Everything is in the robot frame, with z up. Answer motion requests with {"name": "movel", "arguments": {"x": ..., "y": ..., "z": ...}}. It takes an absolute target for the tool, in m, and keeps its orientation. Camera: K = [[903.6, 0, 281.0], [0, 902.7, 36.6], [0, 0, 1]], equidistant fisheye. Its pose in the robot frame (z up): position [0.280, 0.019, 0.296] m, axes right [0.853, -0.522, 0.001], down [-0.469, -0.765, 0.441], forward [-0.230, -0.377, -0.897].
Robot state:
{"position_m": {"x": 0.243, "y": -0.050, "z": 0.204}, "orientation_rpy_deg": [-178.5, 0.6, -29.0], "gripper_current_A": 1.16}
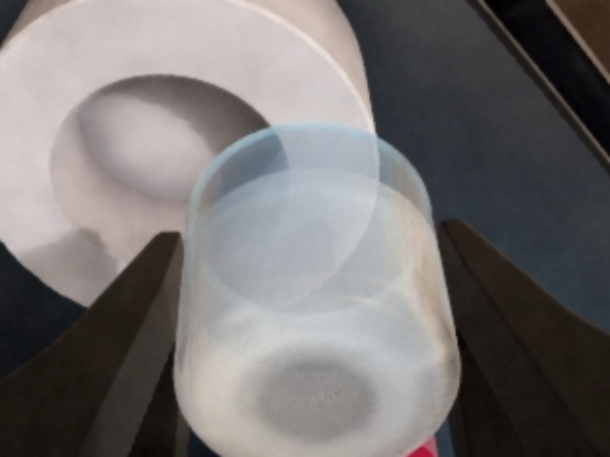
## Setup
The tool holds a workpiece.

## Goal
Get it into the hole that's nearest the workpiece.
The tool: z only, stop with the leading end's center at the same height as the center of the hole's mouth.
{"name": "movel", "arguments": {"x": 0.243, "y": -0.050, "z": 0.190}}

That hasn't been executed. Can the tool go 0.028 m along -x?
{"name": "movel", "arguments": {"x": 0.215, "y": -0.050, "z": 0.204}}
